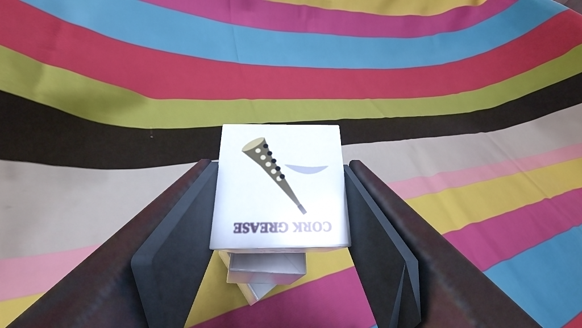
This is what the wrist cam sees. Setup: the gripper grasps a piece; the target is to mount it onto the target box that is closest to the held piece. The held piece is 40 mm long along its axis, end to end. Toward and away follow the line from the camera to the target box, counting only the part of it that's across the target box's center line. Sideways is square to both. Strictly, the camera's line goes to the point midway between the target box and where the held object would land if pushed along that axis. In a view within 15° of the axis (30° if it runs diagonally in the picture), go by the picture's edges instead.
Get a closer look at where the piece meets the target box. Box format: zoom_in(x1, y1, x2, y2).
zoom_in(150, 100, 360, 310)
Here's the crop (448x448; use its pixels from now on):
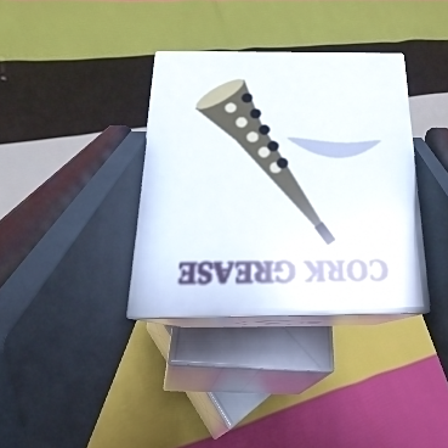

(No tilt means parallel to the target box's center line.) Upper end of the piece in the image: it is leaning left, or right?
left

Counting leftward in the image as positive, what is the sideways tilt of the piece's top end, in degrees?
6°

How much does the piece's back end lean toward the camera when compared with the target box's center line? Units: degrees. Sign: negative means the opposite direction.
17

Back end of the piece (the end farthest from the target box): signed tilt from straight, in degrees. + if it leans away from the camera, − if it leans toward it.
-17°

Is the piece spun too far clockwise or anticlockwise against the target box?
anticlockwise

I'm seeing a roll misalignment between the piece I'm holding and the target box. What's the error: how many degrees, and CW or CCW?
2° CCW
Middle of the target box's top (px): (258,275)
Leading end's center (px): (280,228)
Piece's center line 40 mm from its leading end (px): (280,164)
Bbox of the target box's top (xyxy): [166, 190, 336, 373]
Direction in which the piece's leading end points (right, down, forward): [-0.04, 0.40, 0.92]
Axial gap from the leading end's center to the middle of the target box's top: 2.77 cm
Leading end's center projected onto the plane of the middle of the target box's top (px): (255,274)
